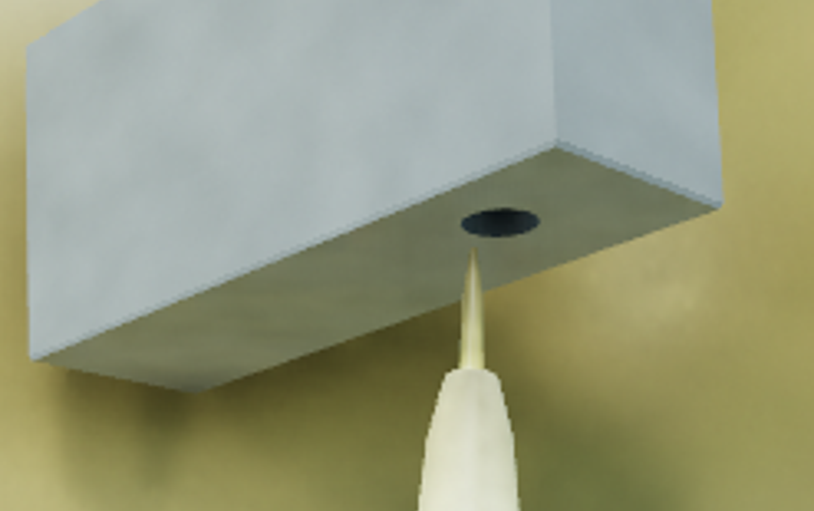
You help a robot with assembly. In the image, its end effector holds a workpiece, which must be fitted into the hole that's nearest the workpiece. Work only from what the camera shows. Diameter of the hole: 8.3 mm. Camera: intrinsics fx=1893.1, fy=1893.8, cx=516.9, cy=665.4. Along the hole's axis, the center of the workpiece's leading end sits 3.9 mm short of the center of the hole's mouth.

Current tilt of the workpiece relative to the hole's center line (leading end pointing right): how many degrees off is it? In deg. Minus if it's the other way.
+3
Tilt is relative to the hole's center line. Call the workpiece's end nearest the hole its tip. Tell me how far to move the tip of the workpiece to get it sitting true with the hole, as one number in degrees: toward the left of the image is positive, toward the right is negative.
3°
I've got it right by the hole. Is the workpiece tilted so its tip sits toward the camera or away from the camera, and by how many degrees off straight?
Tip away from the camera, 10°
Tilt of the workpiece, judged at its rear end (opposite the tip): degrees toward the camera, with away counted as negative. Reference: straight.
10°
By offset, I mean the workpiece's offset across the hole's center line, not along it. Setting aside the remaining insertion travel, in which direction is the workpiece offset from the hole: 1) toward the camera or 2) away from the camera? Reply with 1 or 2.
1
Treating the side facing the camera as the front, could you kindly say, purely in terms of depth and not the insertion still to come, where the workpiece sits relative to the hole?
In front of it
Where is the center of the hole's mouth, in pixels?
(500, 223)
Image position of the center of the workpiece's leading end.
(473, 248)
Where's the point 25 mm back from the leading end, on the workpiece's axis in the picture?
(469, 477)
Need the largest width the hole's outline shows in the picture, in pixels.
78 px
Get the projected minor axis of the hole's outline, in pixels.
28 px
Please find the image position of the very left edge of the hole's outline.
(460, 224)
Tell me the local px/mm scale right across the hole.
9.7
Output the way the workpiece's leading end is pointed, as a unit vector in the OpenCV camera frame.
[0.01, -0.96, 0.30]
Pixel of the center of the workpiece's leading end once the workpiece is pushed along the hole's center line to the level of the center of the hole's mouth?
(472, 211)
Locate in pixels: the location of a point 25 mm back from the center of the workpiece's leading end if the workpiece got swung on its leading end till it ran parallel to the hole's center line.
(484, 490)
